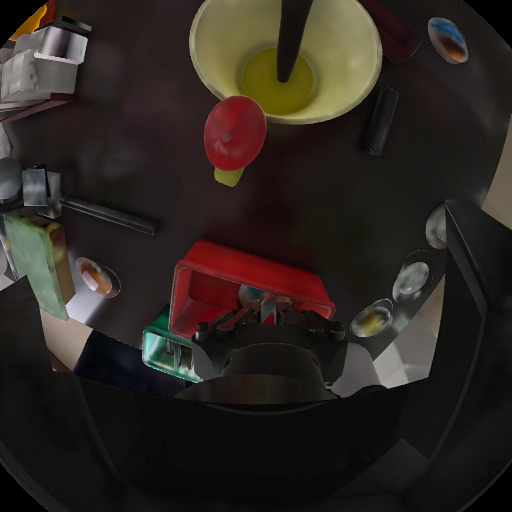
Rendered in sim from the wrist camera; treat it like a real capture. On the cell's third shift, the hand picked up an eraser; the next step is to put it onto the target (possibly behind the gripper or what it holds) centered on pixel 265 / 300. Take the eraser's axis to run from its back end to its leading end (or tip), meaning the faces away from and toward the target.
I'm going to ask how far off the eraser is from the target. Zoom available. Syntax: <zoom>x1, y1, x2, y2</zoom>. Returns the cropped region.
<zoom>210, 250, 310, 350</zoom>
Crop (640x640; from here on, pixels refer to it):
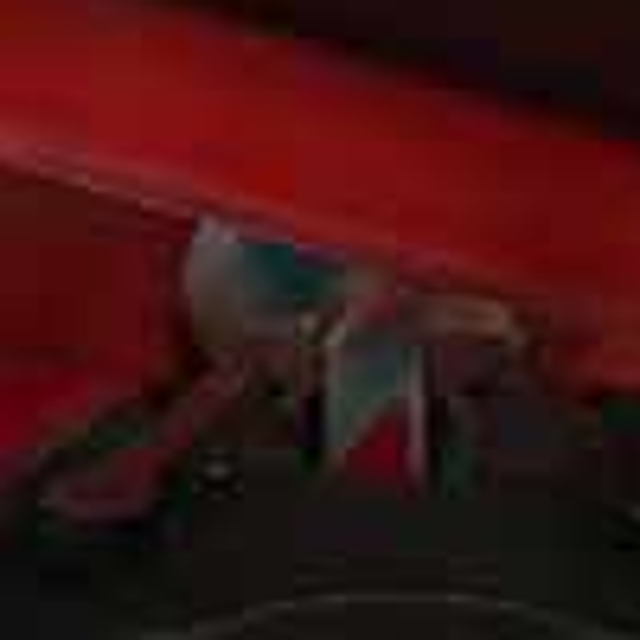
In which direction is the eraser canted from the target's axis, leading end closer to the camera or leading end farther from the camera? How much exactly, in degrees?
1° closer
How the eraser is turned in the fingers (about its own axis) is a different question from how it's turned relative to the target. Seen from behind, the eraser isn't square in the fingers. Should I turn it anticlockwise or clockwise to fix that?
anticlockwise
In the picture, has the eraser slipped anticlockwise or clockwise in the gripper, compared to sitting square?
clockwise
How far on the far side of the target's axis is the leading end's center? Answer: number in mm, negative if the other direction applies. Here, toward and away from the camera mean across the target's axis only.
0
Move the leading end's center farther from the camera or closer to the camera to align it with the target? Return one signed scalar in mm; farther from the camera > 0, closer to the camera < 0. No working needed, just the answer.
0
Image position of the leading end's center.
(355, 356)
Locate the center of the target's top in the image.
(356, 321)
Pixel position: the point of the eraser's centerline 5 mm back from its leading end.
(354, 377)
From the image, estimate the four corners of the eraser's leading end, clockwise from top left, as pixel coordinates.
(373, 271), (439, 298), (339, 432), (276, 409)
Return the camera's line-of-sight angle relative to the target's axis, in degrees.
41
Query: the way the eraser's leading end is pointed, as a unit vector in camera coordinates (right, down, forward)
[0.05, -0.51, 0.86]
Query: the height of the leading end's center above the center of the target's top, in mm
9
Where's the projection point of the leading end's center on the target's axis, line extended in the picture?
(356, 355)
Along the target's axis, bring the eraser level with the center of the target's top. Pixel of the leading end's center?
(355, 322)
